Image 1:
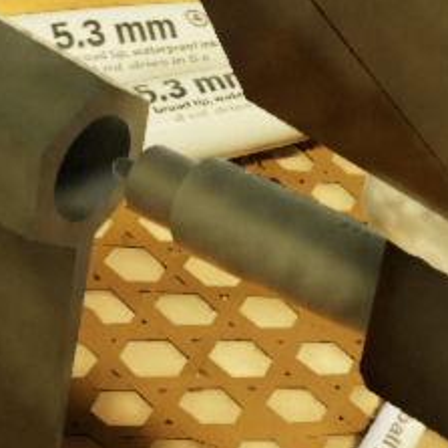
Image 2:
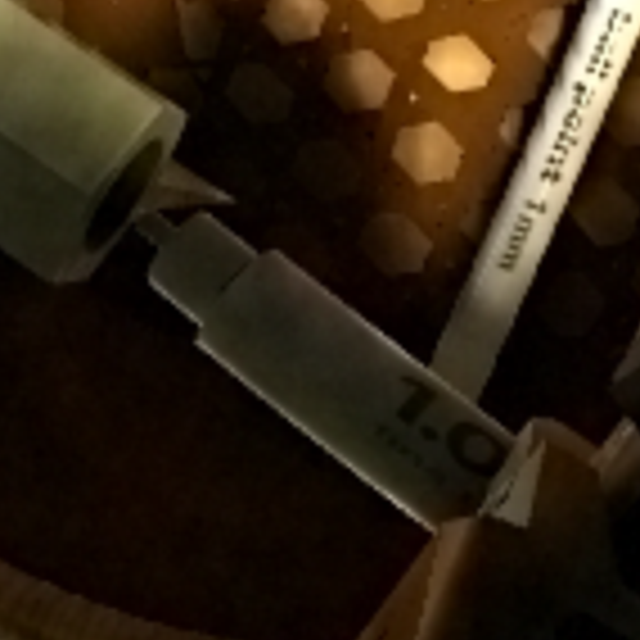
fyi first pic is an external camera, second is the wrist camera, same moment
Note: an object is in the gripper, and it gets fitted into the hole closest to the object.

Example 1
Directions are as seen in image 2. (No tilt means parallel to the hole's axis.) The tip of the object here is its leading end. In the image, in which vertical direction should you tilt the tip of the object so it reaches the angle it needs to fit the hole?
Down

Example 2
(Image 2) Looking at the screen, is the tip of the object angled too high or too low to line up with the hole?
Too high

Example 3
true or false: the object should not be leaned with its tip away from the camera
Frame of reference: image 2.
true

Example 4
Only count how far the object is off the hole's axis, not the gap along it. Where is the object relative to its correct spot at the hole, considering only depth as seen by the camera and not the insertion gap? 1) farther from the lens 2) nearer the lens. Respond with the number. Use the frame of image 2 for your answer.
2

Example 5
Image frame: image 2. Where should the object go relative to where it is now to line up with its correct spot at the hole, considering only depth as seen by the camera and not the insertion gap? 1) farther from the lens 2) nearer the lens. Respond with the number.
1

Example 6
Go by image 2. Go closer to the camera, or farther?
Farther.
